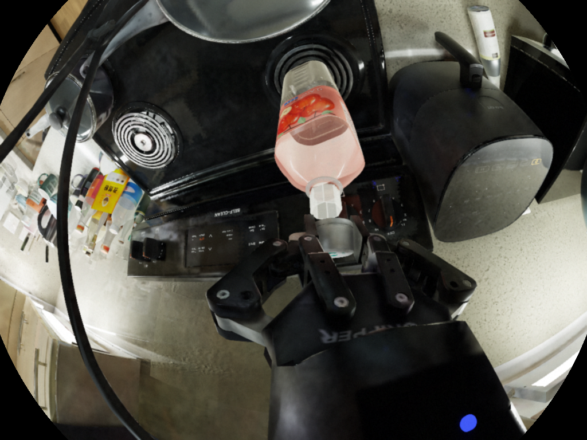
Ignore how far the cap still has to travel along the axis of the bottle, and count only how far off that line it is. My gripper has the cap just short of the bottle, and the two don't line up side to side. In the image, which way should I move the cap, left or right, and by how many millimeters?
Left, 4 mm
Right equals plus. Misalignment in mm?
4 mm
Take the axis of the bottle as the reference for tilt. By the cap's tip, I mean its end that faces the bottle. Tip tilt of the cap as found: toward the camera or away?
As found, the tip is tilted 11° toward the camera.
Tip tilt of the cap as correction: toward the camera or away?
As correction, the tip should be tilted 11° away from the camera.
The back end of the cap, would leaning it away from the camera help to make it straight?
No
